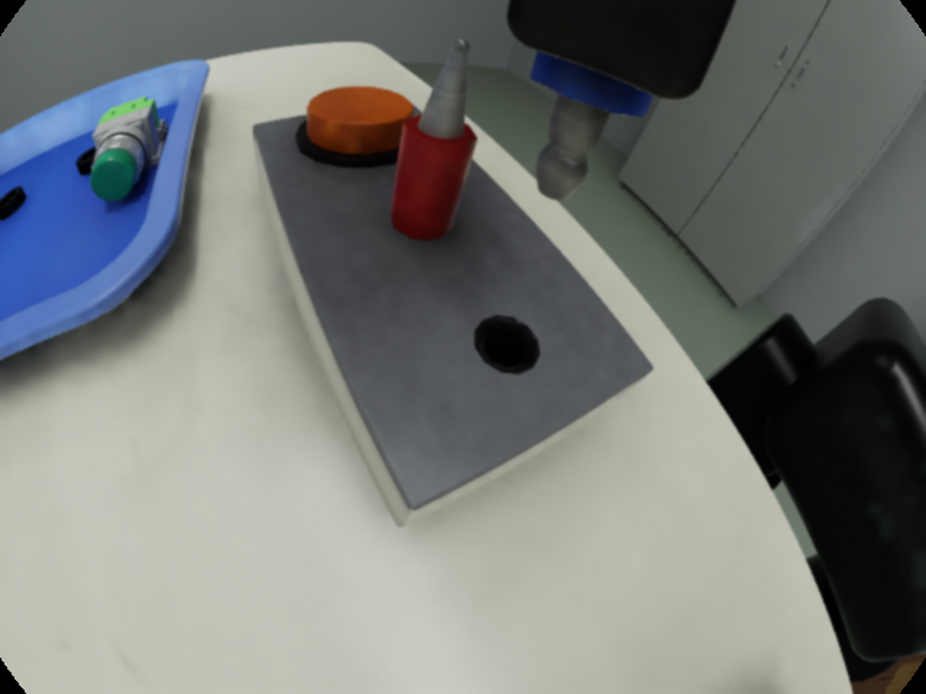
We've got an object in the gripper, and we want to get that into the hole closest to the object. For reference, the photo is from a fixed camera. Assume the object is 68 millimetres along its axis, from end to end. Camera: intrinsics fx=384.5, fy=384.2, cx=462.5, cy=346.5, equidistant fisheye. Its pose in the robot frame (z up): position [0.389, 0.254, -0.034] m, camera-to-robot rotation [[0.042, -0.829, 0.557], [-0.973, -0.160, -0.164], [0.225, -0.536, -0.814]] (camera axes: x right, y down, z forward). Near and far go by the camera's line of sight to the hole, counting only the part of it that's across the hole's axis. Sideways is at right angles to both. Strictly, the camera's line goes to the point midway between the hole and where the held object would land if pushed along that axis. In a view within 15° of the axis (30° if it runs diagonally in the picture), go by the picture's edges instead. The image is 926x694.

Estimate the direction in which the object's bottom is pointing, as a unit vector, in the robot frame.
[-0.03, -0.07, -1.00]
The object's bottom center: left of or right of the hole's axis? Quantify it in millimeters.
5.5 mm left
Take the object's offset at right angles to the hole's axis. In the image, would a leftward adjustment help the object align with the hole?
No
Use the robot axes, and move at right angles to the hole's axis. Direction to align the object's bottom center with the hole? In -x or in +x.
-x
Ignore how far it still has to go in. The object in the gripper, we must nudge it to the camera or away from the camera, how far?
To the camera, 3.8 mm.
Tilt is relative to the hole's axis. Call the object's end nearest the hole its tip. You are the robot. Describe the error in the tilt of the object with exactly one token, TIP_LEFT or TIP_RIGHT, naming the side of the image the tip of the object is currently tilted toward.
TIP_RIGHT
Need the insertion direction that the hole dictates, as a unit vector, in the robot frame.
[0.00, 0.00, -1.00]
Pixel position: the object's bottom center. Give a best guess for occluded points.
[552, 193]
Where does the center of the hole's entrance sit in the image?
[507, 343]
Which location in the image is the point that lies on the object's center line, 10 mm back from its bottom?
[571, 139]
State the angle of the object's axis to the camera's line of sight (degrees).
62
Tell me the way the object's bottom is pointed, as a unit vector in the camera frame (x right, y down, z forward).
[-0.16, 0.57, 0.80]
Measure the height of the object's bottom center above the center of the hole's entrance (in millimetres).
35.0
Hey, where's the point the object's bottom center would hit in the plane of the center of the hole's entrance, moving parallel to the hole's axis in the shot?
[491, 320]
